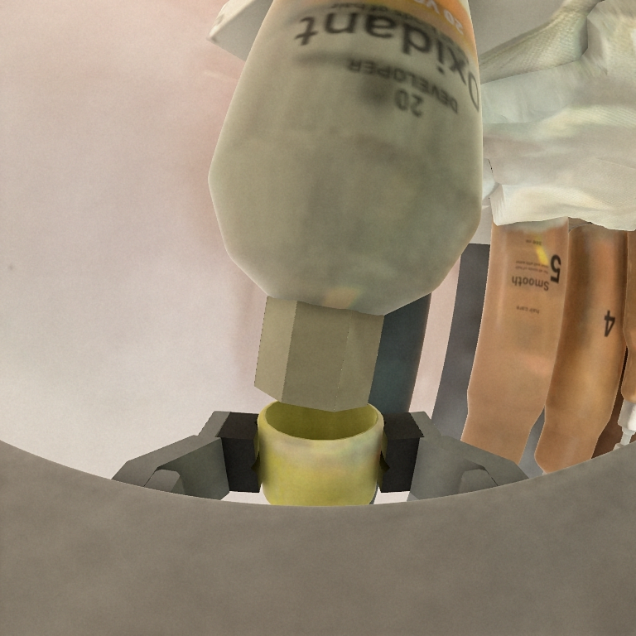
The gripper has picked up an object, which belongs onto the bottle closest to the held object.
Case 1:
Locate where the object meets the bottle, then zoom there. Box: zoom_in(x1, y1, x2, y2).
zoom_in(220, 310, 430, 520)
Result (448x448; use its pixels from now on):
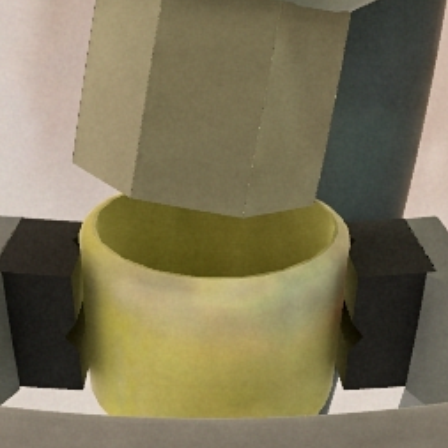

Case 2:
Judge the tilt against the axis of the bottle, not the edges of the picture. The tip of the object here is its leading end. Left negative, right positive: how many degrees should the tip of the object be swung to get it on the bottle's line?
8°

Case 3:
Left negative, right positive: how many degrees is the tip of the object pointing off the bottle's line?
-8°

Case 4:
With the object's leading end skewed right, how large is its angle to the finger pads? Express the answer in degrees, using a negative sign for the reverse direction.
0

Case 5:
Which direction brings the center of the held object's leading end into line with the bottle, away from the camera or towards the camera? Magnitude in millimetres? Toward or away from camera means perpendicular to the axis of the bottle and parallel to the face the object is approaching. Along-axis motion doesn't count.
towards, 5.6 mm

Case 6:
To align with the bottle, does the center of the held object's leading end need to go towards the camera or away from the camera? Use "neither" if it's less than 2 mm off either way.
towards

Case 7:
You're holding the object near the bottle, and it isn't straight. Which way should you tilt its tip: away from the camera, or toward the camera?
away

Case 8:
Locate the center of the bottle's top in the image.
[196, 172]

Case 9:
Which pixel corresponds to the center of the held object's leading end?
[214, 220]

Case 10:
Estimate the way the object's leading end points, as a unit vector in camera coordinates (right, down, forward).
[0.02, -0.99, -0.11]

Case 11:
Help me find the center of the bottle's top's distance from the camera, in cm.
7.7 cm

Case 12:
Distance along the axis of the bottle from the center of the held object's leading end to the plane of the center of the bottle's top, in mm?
7.5 mm

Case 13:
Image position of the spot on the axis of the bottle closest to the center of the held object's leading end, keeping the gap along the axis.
[185, 232]

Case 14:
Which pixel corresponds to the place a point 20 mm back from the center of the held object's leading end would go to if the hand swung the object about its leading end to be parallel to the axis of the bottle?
[190, 353]

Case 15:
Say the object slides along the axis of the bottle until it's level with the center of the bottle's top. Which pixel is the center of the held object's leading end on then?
[225, 164]
